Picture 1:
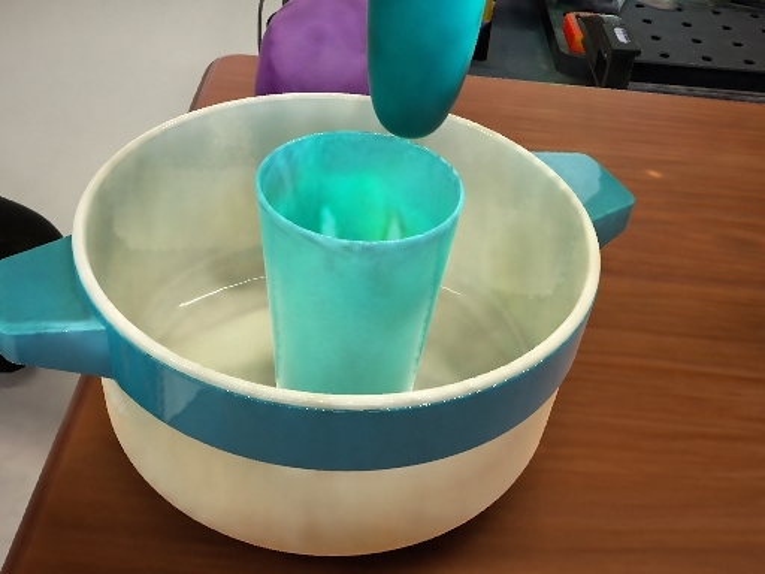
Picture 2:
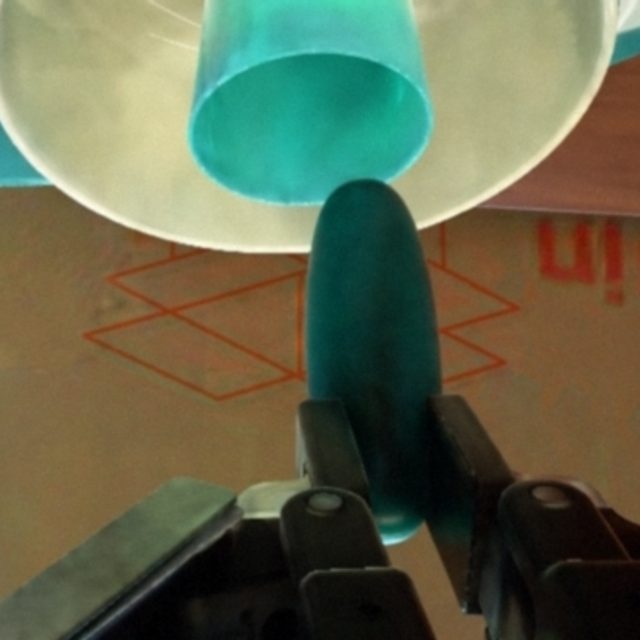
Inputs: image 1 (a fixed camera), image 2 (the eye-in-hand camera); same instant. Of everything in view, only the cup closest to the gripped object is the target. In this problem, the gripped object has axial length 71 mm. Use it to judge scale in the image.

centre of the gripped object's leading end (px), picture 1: [407, 131]
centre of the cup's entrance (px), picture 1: [360, 182]
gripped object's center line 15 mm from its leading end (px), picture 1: [415, 71]
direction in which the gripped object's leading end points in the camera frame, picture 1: [-0.10, 0.77, 0.63]
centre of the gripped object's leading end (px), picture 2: [360, 188]
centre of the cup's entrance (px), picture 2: [308, 136]
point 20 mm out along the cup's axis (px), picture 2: [311, 223]
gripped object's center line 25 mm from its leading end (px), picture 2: [367, 303]
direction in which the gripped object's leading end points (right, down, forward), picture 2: [0.01, -0.95, 0.32]
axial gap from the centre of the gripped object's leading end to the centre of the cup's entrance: 13.0 mm
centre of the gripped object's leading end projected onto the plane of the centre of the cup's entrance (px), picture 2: [358, 132]
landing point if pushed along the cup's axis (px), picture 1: [401, 180]
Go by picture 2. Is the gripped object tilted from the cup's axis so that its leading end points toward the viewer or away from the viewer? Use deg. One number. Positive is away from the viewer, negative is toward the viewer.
-0.6
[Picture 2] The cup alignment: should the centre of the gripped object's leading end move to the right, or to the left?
left
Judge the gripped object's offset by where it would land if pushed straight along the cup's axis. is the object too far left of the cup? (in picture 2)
no
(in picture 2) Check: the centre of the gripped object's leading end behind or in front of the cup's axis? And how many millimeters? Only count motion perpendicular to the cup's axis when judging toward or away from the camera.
0.1 mm in front
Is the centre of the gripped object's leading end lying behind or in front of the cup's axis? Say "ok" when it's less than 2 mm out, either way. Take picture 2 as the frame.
ok
